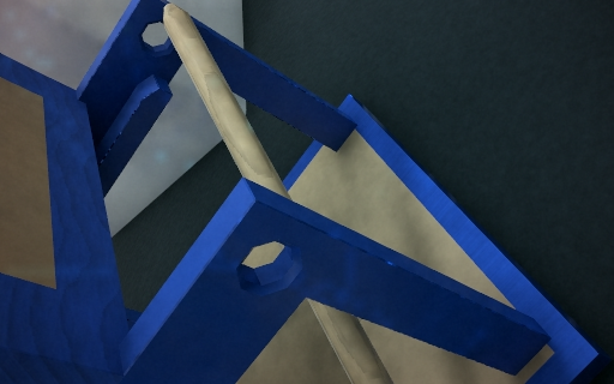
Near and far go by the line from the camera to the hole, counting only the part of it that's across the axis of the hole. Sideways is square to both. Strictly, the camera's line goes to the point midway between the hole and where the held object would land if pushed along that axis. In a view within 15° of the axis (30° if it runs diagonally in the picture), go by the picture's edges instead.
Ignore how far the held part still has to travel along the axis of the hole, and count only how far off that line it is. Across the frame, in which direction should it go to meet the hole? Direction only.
left

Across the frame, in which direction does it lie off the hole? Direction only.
right

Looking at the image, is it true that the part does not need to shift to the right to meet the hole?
Yes

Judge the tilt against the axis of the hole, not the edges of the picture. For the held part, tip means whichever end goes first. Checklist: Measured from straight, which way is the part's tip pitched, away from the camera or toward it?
The tip is pitched 27° toward the camera.

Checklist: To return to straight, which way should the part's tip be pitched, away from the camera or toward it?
The tip should be pitched 27° away from the camera.

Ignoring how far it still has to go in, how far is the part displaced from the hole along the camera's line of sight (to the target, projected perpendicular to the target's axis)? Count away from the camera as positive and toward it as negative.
-9.3 mm

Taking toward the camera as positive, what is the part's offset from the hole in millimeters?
9.3 mm

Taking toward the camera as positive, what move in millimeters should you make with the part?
-9.3 mm
